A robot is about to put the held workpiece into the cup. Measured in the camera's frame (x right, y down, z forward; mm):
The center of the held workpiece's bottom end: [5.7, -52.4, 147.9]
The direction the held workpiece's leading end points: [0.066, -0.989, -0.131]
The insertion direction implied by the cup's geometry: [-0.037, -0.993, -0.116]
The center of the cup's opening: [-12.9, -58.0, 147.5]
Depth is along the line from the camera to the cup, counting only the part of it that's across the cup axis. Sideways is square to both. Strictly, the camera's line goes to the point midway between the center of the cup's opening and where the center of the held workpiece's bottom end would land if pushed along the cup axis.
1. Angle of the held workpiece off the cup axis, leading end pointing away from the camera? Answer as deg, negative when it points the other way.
-1
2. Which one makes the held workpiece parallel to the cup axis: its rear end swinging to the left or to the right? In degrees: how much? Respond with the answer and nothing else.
Right, 6°
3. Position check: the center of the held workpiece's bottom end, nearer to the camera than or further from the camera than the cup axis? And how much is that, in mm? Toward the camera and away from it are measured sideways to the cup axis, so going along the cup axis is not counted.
Nearer, 1 mm
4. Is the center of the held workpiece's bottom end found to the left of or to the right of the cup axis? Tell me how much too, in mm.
Right, 18 mm
